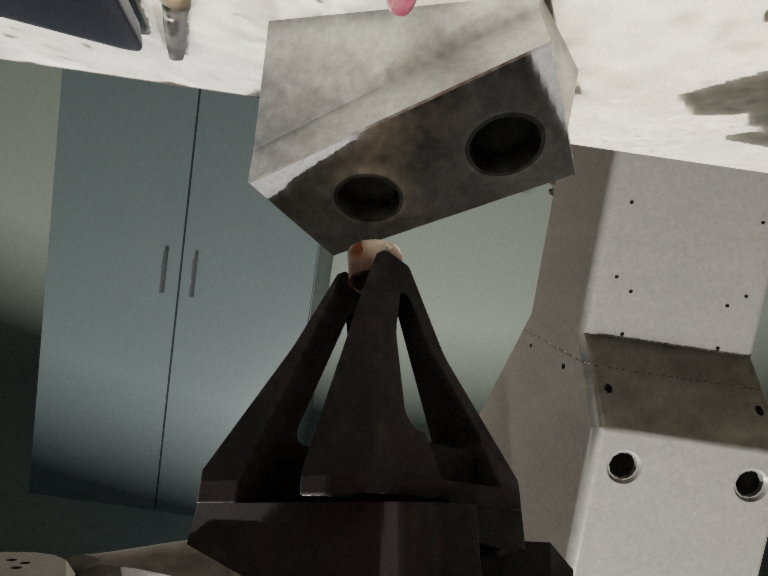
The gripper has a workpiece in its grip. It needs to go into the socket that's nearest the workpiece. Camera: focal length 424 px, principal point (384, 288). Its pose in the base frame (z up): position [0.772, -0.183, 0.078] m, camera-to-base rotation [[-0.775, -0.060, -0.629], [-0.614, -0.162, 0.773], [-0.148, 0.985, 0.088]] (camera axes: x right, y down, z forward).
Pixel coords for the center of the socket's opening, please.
(368, 199)
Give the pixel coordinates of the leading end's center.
(374, 253)
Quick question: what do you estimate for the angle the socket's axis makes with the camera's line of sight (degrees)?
49
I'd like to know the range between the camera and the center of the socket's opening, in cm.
16.7 cm
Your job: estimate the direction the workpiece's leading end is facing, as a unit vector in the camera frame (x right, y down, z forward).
[-0.04, -0.90, 0.43]
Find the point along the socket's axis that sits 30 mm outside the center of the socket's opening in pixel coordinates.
(369, 264)
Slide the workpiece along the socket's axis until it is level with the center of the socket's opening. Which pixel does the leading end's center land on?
(373, 201)
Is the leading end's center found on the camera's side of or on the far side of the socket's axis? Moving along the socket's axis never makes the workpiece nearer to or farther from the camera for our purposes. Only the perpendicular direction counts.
Far side
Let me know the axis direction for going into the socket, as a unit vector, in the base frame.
[-0.24, 0.54, -0.81]
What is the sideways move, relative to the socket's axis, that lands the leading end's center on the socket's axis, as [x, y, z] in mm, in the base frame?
[2.0, 0.5, -0.3]
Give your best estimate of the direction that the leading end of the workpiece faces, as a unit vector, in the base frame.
[-0.19, 0.50, -0.84]
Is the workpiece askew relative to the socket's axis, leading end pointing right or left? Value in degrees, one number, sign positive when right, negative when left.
-1
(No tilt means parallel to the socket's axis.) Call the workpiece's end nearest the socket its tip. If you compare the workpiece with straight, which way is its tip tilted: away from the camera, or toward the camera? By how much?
Toward the camera, 4 degrees
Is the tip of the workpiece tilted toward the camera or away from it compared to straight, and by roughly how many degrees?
Toward the camera, 4°
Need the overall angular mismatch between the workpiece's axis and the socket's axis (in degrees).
4
